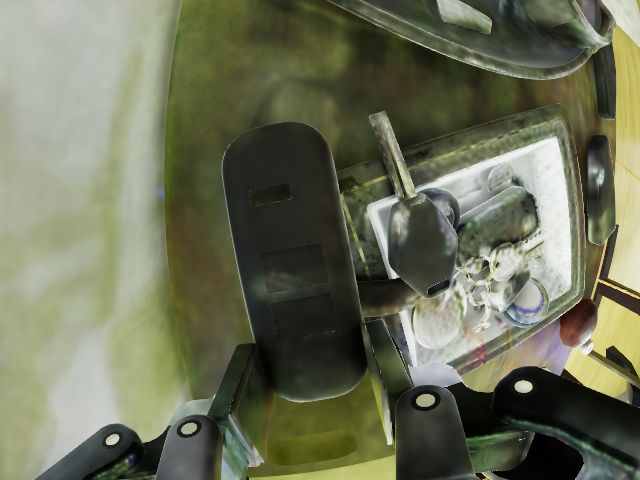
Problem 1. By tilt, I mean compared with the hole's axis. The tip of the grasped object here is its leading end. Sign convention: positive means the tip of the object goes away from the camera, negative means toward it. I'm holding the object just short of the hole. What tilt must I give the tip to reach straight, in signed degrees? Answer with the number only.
14

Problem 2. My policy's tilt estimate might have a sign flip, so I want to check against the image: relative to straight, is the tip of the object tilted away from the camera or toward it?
The tip is tilted toward the camera.

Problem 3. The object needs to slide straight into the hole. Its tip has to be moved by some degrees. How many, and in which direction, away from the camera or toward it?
14 degrees, away from the camera.

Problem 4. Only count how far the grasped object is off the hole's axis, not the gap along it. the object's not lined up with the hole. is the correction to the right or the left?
to the left

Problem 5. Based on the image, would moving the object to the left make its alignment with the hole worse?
No
